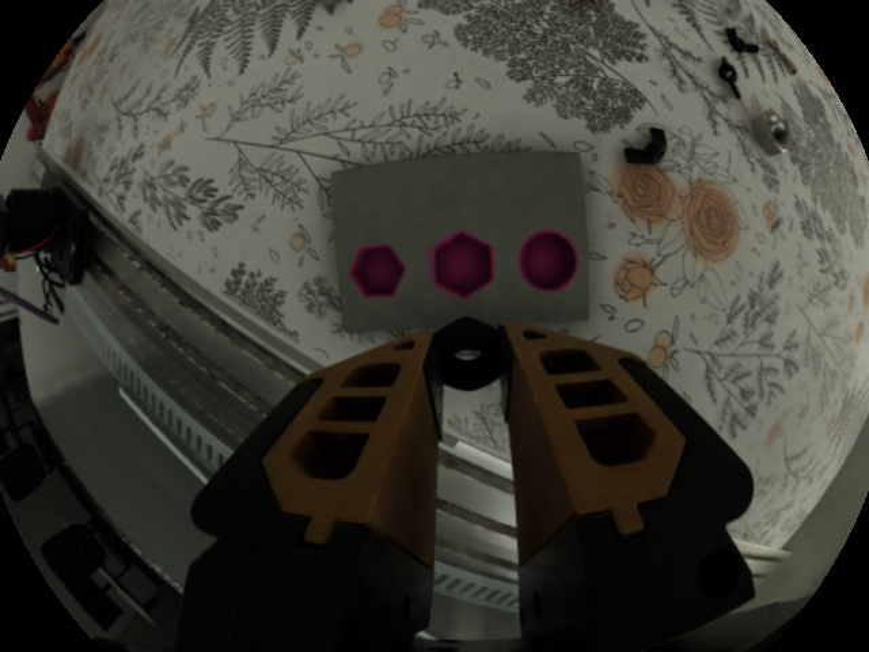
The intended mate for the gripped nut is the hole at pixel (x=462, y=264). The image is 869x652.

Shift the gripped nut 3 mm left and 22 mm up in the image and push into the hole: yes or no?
No. Swing the gripped nut's rear end 3 deg left and 21 deg up in the image, pivoting on its leading end. Then make that move, and guide it straight in.
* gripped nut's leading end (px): x=467, y=343
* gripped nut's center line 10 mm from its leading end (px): x=468, y=366
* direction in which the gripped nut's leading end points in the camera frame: [0.05, -0.56, 0.83]
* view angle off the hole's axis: 2 deg
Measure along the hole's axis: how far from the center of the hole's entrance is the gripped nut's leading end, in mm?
Hard to tell from nearly end-on: about 23 to 36 mm. A side view would settle it.
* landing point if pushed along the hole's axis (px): x=468, y=324
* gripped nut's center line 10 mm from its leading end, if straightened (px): x=466, y=354
